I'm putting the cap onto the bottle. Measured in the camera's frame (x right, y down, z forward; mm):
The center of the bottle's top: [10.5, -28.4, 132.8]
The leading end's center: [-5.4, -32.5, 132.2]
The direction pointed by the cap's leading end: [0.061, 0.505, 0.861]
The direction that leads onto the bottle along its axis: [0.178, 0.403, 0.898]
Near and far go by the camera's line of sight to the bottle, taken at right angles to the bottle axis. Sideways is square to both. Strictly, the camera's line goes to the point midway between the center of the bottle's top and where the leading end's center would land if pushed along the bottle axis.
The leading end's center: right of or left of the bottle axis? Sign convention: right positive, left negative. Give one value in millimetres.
-14.2

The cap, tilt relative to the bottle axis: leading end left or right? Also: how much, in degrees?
Left, 8 degrees

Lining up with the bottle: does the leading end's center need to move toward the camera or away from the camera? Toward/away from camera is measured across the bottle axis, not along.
Toward

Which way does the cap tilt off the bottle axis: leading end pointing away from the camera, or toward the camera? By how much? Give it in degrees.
Toward, 5 degrees
